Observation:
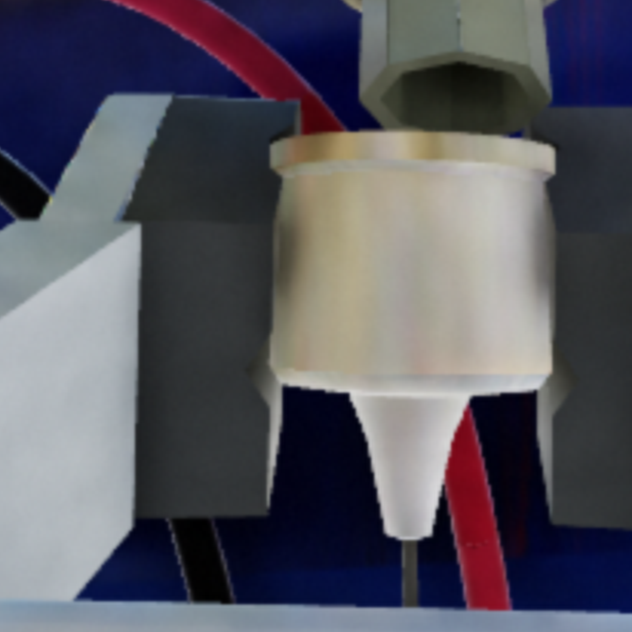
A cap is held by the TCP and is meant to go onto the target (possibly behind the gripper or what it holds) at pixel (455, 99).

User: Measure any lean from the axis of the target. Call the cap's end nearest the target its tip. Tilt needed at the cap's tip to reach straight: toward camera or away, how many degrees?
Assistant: Away, 17°

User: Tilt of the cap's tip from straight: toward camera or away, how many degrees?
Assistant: Toward, 17°

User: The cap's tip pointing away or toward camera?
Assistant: toward

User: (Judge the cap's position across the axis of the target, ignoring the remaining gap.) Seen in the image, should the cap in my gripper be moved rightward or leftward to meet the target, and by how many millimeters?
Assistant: Rightward, 3 mm
